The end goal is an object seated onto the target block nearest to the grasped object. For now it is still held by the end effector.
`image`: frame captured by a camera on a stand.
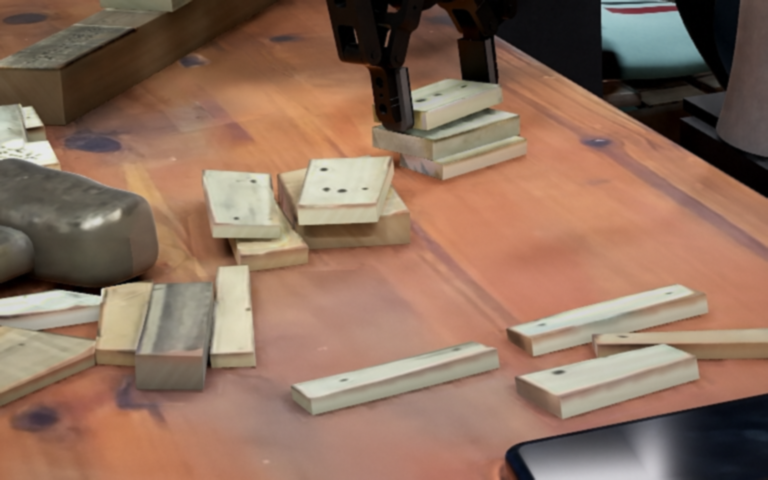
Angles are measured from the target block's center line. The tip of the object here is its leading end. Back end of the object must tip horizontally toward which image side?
Right
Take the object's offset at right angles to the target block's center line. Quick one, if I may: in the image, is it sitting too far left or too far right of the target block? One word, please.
left
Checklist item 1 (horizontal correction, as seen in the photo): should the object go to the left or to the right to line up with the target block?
Right
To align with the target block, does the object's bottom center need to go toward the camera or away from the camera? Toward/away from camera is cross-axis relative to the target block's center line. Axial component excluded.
toward
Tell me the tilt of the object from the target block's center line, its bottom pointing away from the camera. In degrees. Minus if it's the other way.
-2
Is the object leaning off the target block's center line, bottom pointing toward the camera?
yes
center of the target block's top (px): (446, 120)
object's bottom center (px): (438, 112)
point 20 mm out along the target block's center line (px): (444, 88)
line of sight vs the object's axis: 76 degrees
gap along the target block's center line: 2.5 mm
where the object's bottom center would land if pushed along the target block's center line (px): (438, 116)
